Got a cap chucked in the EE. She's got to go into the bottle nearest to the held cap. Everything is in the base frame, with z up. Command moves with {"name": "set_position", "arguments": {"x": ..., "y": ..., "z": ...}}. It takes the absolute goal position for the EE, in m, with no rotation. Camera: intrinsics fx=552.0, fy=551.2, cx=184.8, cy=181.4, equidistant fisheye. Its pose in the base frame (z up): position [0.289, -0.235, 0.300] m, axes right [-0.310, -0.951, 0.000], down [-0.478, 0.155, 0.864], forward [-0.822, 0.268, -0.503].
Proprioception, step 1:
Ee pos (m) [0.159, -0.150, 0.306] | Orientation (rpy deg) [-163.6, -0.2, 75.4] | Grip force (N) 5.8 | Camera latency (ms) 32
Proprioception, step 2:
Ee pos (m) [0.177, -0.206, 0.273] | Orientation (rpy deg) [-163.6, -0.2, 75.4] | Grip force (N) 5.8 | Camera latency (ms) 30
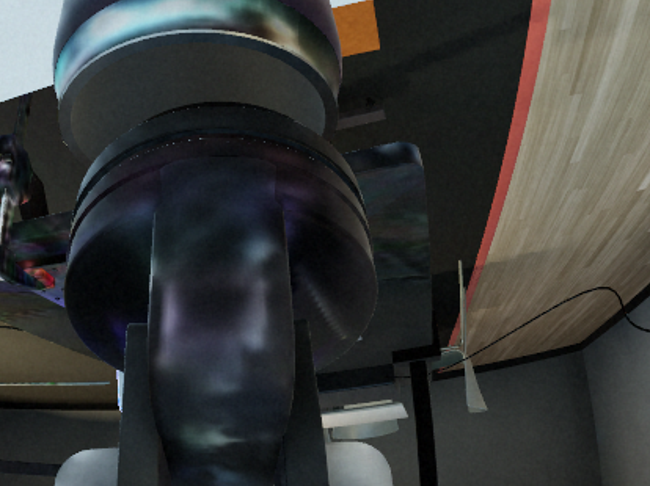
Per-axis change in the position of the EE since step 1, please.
[0.018, -0.056, -0.033]

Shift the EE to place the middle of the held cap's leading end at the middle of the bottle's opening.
{"name": "set_position", "arguments": {"x": 0.191, "y": -0.204, "z": 0.256}}
